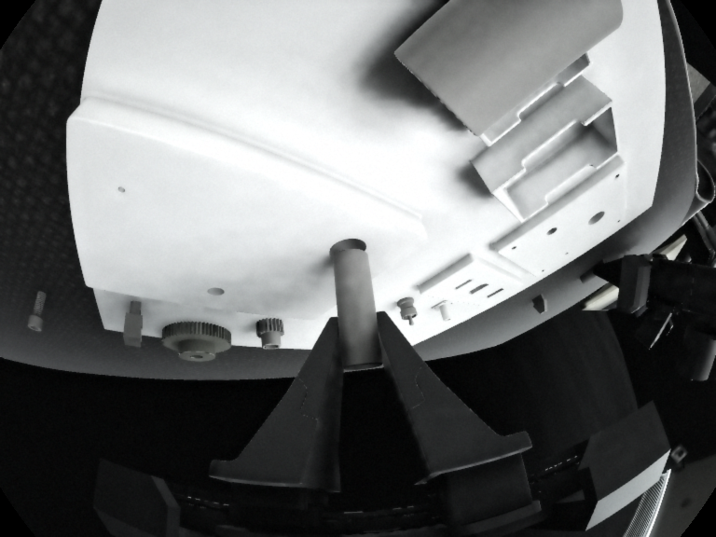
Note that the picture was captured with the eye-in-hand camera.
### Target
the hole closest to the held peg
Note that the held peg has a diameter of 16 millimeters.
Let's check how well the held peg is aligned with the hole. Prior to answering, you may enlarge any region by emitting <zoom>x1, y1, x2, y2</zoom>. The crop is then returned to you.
<zoom>240, 220, 430, 410</zoom>
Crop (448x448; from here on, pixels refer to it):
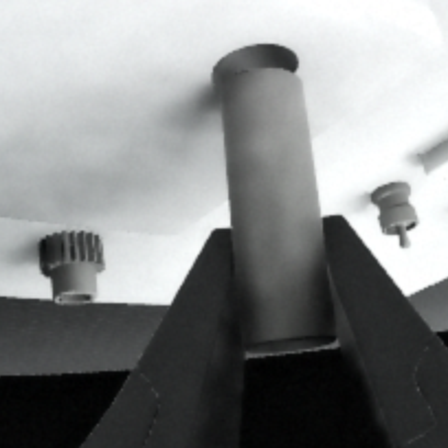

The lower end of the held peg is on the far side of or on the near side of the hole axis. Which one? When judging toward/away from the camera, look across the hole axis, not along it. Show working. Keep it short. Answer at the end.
Leading end at [261, 87], hole at [255, 70]
Gap along the axis ≈ 2.9 mm
Pushed straight in, it lands at [258, 74]
Its miss has a component of 4.8 px to the far side
Scale that way ≈ 2.78 px/mm
Offset = 4.8 / 2.78 = 1.7 mm
So: far side

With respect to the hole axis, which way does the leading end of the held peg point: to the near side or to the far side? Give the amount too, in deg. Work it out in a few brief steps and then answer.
If it were straight, the held peg would be seen about 59° from end-on
It's seen about 62° from end-on
Its tail end leans 62 - 59 = 3° to the far side, so its leading end points to the near side
So: 3 degrees to the near side

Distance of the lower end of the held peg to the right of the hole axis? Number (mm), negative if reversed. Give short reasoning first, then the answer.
Leading end at [261, 87], hole at [255, 70]
Gap along the axis ≈ 2.9 mm
Pushed straight in, it lands at [258, 74]
Its miss has a component of 2.4 px right
Scale that way ≈ 5.18 px/mm
Offset = 2.4 / 5.18 = 0.5 mm
So: 0.5

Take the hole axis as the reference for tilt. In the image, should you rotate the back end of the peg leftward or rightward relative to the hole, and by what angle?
Rightward, 6°

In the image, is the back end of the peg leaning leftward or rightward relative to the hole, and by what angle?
Leftward, 6°
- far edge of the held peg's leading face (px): [265, 105]
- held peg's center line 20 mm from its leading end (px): [272, 184]
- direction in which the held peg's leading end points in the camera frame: [-0.11, -0.89, 0.44]
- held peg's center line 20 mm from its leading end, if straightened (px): [282, 180]
